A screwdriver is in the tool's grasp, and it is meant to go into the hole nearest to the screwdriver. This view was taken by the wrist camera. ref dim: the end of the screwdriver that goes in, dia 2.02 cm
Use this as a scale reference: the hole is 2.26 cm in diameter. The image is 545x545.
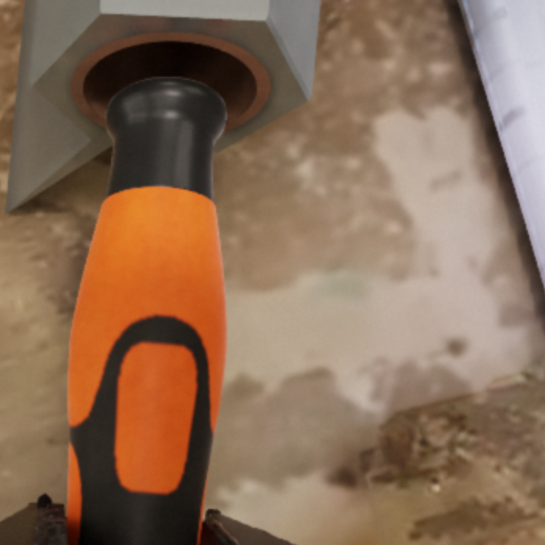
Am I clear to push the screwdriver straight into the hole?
Yes. It's lined up and straight, so slide it straight in.
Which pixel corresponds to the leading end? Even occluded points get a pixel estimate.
(166, 100)
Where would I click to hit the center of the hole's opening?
(168, 93)
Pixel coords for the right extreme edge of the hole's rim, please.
(255, 95)
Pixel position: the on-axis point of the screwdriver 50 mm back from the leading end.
(136, 481)
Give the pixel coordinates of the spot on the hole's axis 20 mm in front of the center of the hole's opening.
(154, 244)
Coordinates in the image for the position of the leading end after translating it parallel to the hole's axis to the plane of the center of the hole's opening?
(167, 90)
